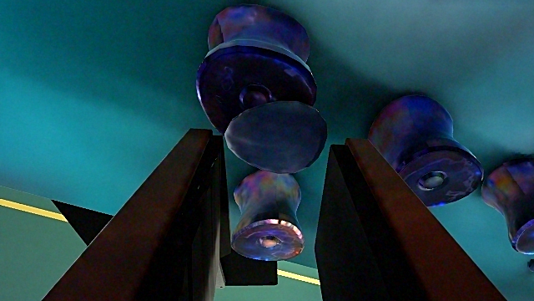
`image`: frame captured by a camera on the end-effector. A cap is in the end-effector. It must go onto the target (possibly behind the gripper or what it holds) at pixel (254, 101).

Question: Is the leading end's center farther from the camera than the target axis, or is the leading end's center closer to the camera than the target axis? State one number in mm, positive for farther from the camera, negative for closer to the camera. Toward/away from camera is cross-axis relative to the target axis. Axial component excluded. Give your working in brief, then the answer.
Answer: Leading end at [278, 137], target at [254, 101]
Gap along the axis ≈ 3.4 mm
Pushed straight on, it lands at [277, 127]
Its miss has a component of 24.9 px farther from the camera
Scale that way ≈ 3.99 px/mm
Offset = 24.9 / 3.99 = 6.2 mm
So: 6.2
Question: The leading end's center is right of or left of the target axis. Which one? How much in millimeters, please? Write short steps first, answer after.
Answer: Leading end at [278, 137], target at [254, 101]
Gap along the axis ≈ 3.4 mm
Pushed straight on, it lands at [277, 127]
Its miss has a component of 23.8 px right
Scale that way ≈ 4.97 px/mm
Offset = 23.8 / 4.97 = 4.8 mm
So: right, 4.8 mm
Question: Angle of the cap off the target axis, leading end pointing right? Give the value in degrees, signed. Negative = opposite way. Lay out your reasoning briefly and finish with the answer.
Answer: Leading end at [278, 137]
10 mm back along its center line: [277, 177]
If it were straight, that would be at [279, 175]
The difference has a component of 1.3 px left
At about 5.6 px/mm, that's 1.3 / 5.6 = 0.2 mm
Its tail end leans asin(0.2 / 10) = 1° that way, so its leading end points right
So: 1
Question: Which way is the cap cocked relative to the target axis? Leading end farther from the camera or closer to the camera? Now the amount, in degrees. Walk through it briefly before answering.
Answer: If it were straight, the cap would be seen about 41° from end-on
It's seen about 45° from end-on
Its tail end leans 45 - 41 = 4° farther from the camera, so its leading end points closer to the camera
So: closer, 4°
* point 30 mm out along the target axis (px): [246, 238]
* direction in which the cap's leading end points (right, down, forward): [0.03, -0.74, 0.67]
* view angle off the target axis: 35°
